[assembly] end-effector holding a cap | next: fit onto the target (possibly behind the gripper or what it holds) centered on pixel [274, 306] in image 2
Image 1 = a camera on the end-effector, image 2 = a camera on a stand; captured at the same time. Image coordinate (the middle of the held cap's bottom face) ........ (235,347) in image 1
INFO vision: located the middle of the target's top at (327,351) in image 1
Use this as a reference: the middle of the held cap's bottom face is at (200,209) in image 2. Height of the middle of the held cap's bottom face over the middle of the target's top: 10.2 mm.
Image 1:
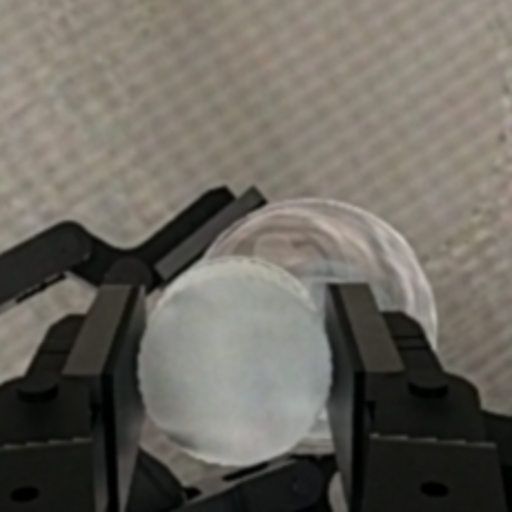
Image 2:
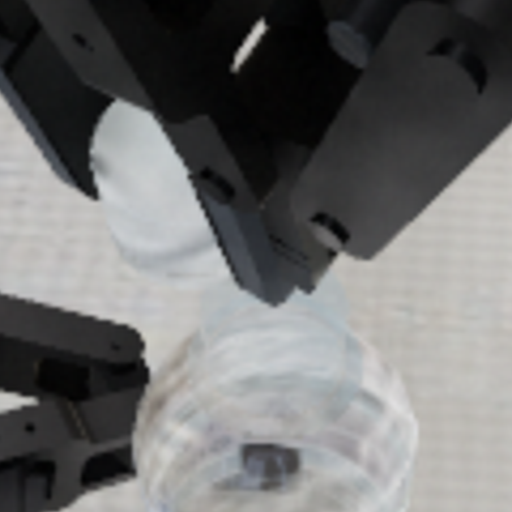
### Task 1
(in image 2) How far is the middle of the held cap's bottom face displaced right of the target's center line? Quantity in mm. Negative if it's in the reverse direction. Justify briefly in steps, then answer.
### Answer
Leading end at (200,209), target at (274,306)
Gap along the axis ≈ 10.2 mm
Pushed straight on, it lands at (204,251)
Its miss has a component of 67.0 px left
Scale that way ≈ 5.89 px/mm
Offset = 67.0 / 5.89 = 11.4 mm
Answer: -11.4

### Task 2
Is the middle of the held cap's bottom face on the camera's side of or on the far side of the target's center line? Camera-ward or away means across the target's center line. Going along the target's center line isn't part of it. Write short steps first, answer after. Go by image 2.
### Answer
Leading end at (200,209), target at (274,306)
Gap along the axis ≈ 10.2 mm
Pushed straight on, it lands at (204,251)
Its miss has a component of 57.6 px away from the camera
Scale that way ≈ 4.76 px/mm
Offset = 57.6 / 4.76 = 12.1 mm
Answer: far side
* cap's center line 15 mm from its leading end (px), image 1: (233,369)
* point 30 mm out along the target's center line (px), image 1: (346,378)
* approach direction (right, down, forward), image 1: [-0.01, 0.01, 1.00]
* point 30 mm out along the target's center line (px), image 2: (273,177)
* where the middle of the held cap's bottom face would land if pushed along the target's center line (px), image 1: (235,339)

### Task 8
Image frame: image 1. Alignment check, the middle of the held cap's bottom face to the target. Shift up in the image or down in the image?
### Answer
down
